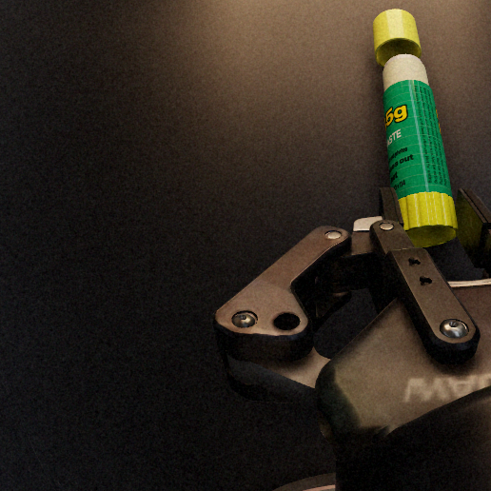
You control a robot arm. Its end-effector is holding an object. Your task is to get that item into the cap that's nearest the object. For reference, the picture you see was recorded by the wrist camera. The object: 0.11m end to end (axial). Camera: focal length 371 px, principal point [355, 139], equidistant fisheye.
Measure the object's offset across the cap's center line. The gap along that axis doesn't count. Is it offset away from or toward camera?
Away
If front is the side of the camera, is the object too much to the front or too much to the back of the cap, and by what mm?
Too much to the back, 2 mm.
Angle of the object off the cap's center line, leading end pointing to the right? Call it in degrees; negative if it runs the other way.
-1
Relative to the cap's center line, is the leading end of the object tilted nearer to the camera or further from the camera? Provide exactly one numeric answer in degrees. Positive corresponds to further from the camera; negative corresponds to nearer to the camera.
3
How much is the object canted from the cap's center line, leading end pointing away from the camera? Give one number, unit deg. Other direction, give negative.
3
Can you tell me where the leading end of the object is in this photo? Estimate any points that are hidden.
[403, 68]
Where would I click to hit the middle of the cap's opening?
[398, 55]
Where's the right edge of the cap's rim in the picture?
[419, 52]
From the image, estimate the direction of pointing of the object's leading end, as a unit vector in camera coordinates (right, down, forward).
[-0.03, -0.82, 0.58]
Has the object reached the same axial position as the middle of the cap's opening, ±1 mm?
No
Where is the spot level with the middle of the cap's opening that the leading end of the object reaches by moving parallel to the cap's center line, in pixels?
[401, 57]
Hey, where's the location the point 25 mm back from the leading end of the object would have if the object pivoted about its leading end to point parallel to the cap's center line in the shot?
[407, 99]
